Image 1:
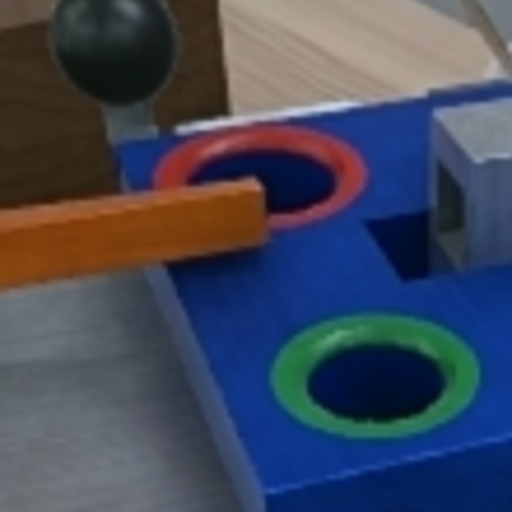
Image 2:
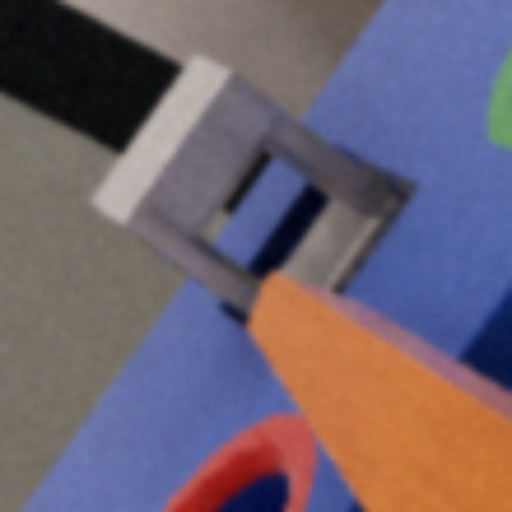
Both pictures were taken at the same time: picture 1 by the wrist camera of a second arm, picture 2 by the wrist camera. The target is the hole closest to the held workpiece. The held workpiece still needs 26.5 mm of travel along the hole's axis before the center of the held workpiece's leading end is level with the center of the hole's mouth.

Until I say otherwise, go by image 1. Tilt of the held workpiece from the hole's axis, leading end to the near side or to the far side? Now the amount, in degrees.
Far side, 1.1°
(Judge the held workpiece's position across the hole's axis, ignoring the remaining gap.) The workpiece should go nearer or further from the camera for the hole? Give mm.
Nearer, 3.0 mm.
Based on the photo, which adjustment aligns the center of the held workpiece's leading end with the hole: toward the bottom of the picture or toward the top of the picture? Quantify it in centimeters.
Down, 0.48 cm
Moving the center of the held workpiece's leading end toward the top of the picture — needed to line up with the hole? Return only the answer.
No
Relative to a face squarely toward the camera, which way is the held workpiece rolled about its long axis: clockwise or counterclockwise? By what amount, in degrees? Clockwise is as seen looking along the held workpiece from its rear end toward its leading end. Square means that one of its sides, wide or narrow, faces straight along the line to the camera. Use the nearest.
Hard to tell from this view: somewhere between 23.0° clockwise and 13.0° counterclockwise. A closer look or another angle would help.
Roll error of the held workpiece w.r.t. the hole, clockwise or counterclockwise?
Counterclockwise
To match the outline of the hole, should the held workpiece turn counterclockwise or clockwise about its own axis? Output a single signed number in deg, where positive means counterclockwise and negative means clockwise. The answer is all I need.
-14.0
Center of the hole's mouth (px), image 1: (450, 214)
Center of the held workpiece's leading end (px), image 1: (264, 210)
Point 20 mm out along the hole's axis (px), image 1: (319, 237)
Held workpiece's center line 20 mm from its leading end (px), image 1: (122, 234)
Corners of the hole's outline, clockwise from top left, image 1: (439, 161), (464, 194), (462, 266), (438, 233)
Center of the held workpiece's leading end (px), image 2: (304, 317)
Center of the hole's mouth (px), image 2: (286, 228)
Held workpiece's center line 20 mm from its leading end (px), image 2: (375, 365)
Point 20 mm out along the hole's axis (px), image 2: (348, 268)
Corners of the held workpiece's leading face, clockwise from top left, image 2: (269, 267), (364, 303), (338, 367), (243, 330)
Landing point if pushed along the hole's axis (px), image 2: (227, 259)
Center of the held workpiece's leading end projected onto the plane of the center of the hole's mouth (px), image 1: (438, 181)
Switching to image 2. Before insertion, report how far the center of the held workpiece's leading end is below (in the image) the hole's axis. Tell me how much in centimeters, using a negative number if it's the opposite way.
0.24
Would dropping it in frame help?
No
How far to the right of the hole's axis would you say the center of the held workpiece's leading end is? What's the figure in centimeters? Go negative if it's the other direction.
-0.51
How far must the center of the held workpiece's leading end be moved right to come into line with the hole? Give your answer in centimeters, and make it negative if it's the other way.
0.51
